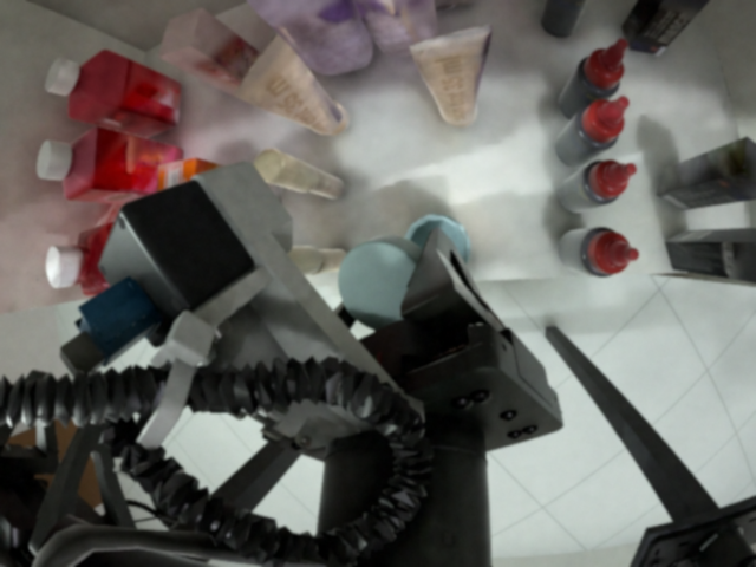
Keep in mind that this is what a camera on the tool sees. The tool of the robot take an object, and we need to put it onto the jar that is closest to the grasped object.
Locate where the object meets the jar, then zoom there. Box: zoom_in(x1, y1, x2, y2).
zoom_in(310, 140, 510, 340)
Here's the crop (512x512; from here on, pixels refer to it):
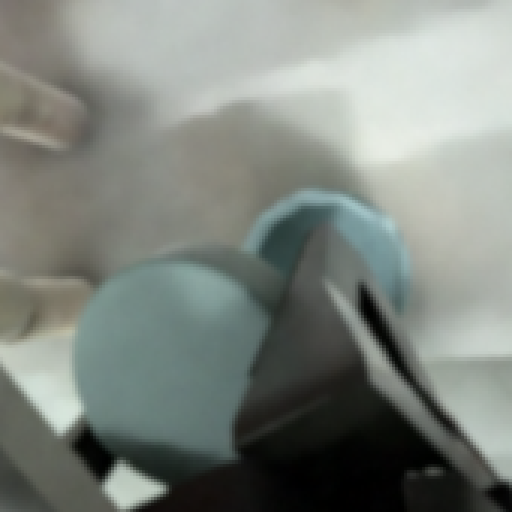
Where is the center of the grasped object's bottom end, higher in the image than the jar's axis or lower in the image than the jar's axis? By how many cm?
Lower, 1.41 cm
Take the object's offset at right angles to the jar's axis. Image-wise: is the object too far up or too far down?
Too far down
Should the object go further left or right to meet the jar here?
right
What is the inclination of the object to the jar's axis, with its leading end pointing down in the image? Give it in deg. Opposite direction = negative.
-12
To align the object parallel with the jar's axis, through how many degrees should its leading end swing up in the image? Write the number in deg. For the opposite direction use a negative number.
-12
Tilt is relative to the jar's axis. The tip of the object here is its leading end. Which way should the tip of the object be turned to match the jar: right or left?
Left
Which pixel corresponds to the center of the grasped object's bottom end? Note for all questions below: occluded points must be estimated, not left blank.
(212, 353)
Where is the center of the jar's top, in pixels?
(319, 275)
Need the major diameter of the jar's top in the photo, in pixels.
166 px
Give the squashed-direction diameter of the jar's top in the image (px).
163 px
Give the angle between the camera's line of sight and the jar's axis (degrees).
5 degrees
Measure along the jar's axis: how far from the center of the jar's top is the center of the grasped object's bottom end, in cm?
Unclear when looking along the axis: roughly 3.20 to 5.30 cm. A side view would help.
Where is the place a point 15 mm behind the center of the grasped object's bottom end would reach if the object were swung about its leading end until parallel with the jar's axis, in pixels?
(194, 362)
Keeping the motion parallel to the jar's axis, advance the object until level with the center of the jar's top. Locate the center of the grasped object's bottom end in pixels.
(244, 339)
